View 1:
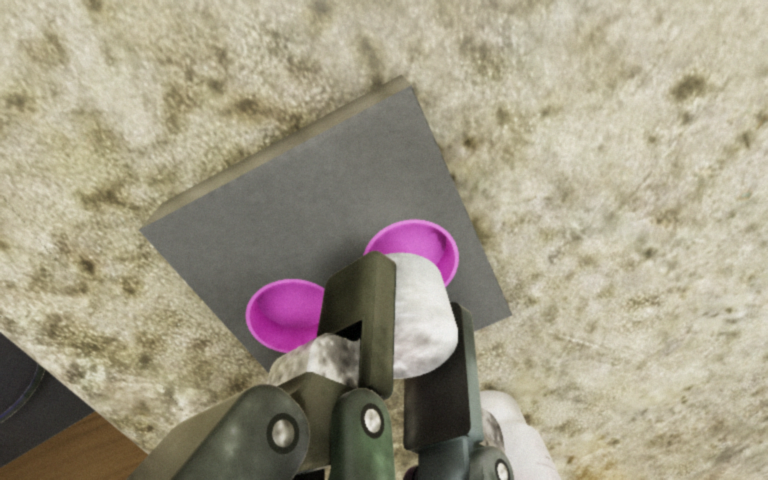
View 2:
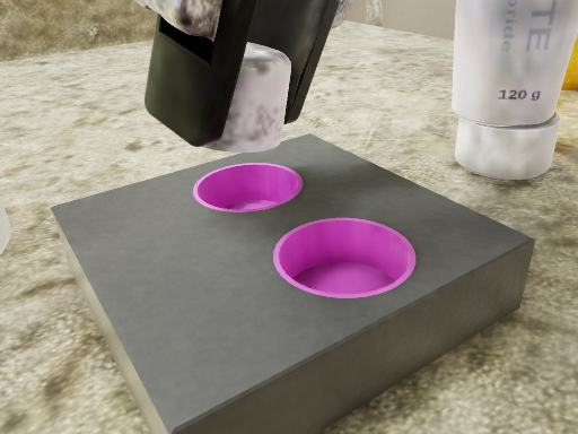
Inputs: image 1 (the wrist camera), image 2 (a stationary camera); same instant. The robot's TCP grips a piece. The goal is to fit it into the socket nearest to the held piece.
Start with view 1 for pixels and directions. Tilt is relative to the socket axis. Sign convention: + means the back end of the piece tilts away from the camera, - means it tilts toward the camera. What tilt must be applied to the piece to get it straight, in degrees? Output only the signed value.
-11
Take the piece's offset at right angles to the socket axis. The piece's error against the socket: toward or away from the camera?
Toward
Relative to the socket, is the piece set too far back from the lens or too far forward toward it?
Too far forward toward the lens, 5 mm.
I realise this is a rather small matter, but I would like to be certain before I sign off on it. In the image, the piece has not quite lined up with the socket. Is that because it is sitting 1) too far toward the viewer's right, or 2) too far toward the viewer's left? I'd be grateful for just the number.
2
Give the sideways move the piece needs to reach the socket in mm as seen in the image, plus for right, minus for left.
+7 mm
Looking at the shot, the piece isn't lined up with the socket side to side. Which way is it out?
Left
